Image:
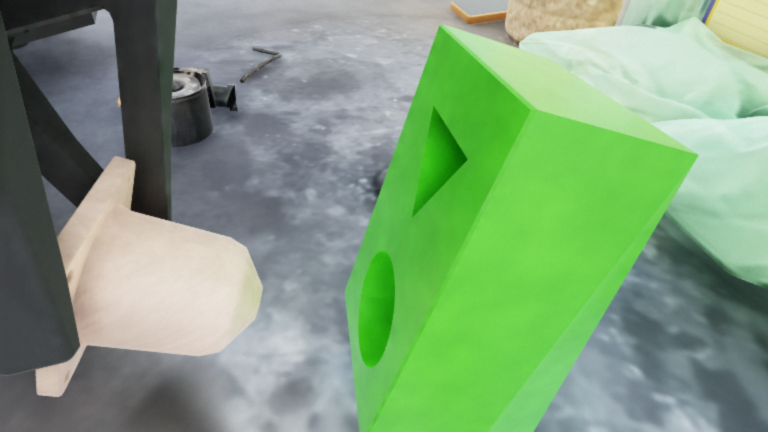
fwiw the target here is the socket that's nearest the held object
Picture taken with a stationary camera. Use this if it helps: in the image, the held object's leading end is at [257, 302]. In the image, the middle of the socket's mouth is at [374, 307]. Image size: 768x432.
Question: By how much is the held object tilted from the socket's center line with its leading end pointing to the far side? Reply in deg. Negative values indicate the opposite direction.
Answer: 3
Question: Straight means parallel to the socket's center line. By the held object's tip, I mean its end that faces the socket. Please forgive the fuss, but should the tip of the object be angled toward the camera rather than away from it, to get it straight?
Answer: Yes
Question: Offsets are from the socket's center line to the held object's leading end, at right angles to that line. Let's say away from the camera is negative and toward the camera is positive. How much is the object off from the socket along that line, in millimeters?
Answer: -1.7 mm
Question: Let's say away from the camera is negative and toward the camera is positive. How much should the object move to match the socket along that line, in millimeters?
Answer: +1.7 mm
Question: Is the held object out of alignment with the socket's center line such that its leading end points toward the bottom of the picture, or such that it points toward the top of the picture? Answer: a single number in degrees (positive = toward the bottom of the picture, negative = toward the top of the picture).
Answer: 4
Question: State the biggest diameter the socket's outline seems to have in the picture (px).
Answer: 118 px
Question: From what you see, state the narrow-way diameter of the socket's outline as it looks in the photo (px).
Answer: 34 px
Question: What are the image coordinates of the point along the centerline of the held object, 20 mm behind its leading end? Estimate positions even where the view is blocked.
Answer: [178, 288]
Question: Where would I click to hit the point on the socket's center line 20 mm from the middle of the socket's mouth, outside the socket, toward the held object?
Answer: [304, 299]
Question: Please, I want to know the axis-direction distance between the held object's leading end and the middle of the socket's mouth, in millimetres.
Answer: 32.0 mm
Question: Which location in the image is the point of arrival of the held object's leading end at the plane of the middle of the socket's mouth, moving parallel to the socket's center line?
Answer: [372, 315]
